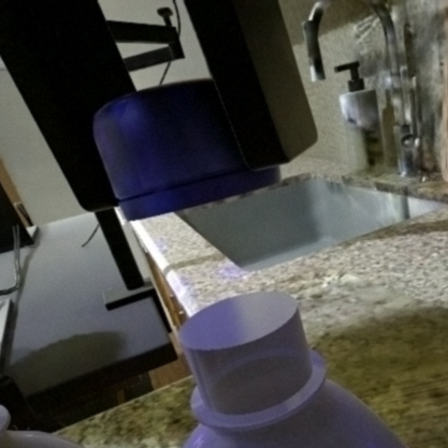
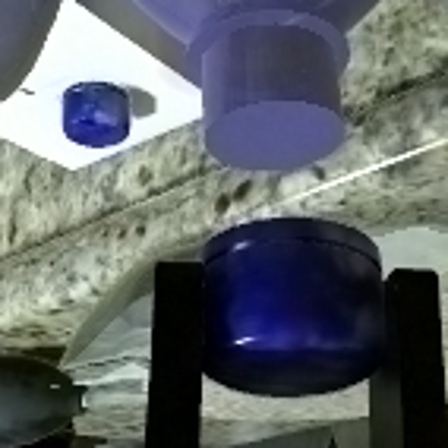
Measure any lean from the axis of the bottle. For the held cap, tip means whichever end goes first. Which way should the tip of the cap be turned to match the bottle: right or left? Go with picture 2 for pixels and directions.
Left
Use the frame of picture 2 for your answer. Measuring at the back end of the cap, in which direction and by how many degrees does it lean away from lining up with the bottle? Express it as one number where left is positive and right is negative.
+4°
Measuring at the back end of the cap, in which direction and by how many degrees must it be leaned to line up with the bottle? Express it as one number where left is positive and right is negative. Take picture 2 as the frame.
-4°
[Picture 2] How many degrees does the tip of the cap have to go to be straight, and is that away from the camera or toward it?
7°, toward the camera
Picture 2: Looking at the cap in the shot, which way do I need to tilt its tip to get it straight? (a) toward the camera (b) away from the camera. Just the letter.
a
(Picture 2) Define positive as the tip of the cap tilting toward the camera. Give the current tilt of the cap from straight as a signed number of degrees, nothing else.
-7
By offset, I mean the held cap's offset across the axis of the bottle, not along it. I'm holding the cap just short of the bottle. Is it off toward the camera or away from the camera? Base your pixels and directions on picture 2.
It's off toward the camera.
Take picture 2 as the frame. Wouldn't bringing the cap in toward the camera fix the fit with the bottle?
No
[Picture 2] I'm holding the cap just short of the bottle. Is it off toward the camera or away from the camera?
It's off toward the camera.
